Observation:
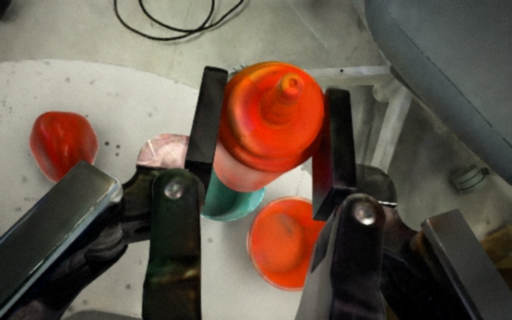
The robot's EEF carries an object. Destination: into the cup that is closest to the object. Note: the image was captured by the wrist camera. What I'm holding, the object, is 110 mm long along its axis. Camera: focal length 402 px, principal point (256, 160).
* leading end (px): (246, 158)
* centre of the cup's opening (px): (224, 178)
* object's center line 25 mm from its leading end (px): (252, 154)
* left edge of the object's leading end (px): (212, 157)
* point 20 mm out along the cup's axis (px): (229, 172)
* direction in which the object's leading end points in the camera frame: [-0.13, 0.08, 0.99]

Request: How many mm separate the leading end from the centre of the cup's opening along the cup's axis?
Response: Hard to tell when looking along the axis: about 16 to 39 mm. A look from the side would settle it.
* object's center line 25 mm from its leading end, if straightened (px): (256, 147)
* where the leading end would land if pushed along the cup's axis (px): (238, 166)
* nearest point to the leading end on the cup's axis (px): (230, 171)

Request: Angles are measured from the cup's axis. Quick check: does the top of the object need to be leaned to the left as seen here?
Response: No.

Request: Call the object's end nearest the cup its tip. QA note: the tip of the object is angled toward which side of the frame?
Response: Right

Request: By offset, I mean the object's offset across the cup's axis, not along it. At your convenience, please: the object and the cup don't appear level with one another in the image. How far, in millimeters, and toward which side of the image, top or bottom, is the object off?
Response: Toward the top, 7 mm

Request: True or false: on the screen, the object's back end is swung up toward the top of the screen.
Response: False

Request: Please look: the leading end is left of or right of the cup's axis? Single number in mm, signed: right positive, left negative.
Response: 8

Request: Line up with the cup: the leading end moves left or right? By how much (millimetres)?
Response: 8 mm left
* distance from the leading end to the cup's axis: 10 mm
